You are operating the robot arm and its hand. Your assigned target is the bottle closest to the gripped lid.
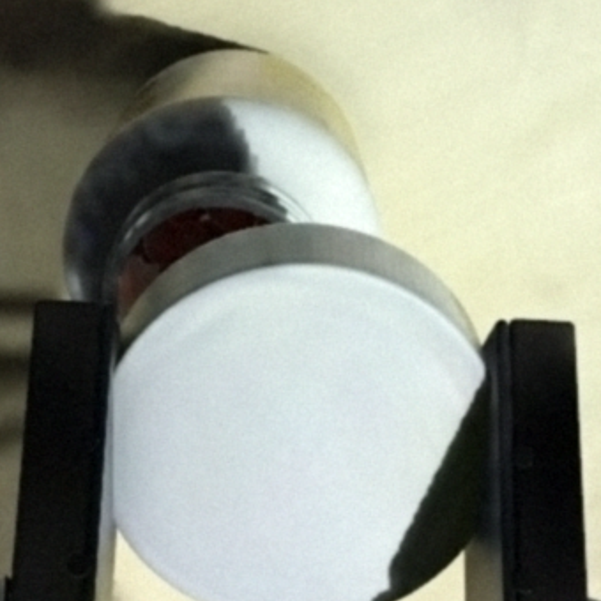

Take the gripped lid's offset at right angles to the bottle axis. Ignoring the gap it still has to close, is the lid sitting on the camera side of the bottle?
Yes
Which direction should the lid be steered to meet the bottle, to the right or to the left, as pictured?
It should be steered to the left.
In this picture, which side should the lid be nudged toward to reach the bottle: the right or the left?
It should be nudged toward the left.
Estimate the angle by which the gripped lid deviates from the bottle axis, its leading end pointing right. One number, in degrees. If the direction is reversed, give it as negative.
-0.9
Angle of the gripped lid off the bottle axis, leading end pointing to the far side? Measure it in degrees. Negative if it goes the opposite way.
-4.6
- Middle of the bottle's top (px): [216, 303]
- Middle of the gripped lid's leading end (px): [297, 403]
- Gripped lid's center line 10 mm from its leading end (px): [299, 449]
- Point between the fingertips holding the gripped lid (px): [303, 333]
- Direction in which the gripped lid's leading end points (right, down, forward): [-0.02, -0.40, 0.92]
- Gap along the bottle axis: 68 mm
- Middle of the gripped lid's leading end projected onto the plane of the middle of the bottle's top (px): [290, 235]
